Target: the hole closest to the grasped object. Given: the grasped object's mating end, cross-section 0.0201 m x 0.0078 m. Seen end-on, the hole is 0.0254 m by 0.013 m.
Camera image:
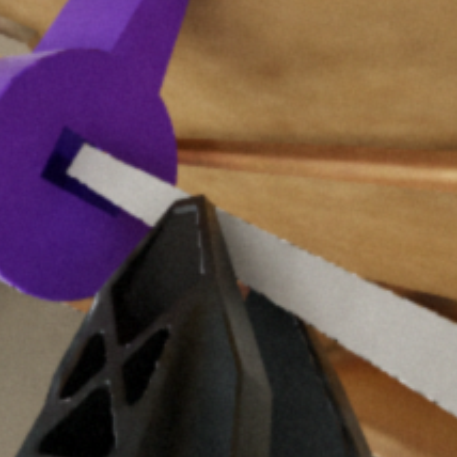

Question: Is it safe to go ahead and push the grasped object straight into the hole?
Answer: No. Tilt the grasped object's rear end 11 deg toward the top of the picture and 6 deg further from the camera, pivoting on its leading end. Then guide it straight in.
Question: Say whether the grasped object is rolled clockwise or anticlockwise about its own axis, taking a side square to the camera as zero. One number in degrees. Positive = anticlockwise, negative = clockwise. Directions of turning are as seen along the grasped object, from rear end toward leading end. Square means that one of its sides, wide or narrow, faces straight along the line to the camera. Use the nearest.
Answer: -2
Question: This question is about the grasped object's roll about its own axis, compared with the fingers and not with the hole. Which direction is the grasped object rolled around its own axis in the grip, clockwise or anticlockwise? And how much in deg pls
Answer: 7 deg anticlockwise
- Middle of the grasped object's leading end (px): x=105, y=176
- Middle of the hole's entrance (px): x=91, y=173
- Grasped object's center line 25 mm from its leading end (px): x=167, y=210
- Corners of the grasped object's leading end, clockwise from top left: x=83, y=142, x=142, y=180, x=126, y=207, x=64, y=172
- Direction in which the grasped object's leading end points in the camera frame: [-0.58, -0.18, 0.79]
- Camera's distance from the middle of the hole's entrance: 12.9 cm
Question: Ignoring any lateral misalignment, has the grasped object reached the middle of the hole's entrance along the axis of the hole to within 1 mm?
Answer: No
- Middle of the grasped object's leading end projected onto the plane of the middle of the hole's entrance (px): x=92, y=174
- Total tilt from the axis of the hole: 12 deg
